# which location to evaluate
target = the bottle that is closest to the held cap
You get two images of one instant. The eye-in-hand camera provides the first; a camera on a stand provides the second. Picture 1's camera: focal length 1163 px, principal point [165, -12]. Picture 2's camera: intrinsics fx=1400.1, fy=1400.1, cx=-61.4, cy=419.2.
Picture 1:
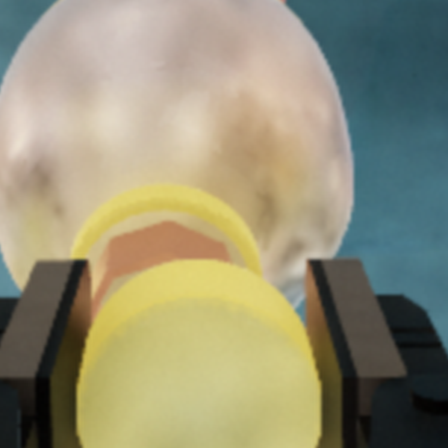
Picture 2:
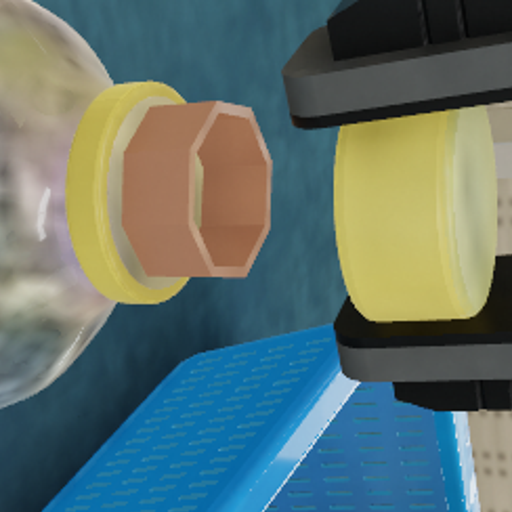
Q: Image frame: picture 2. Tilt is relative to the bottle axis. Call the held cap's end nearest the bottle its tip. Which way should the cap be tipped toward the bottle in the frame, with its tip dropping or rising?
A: rising

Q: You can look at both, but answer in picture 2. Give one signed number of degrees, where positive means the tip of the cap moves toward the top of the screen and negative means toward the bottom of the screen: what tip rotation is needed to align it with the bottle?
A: 3

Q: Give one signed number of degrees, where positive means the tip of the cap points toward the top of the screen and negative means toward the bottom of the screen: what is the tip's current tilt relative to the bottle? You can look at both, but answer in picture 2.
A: -3

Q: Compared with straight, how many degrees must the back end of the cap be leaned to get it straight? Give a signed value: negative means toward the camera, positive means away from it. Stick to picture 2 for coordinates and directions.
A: -8°

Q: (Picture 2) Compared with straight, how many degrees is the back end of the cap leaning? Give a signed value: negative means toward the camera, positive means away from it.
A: +8°

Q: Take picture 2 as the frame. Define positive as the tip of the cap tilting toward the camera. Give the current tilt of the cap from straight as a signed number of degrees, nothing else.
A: 8

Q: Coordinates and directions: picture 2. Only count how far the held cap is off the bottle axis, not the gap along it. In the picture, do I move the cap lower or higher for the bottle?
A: Move it higher in the picture.

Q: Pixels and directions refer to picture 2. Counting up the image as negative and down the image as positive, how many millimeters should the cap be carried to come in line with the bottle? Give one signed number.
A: -2.5 mm

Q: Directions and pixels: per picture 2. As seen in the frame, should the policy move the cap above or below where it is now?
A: Above

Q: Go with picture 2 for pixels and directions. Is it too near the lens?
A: No

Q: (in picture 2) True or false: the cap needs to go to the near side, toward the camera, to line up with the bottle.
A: True

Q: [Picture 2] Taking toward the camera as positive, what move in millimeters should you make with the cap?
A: 6.1 mm
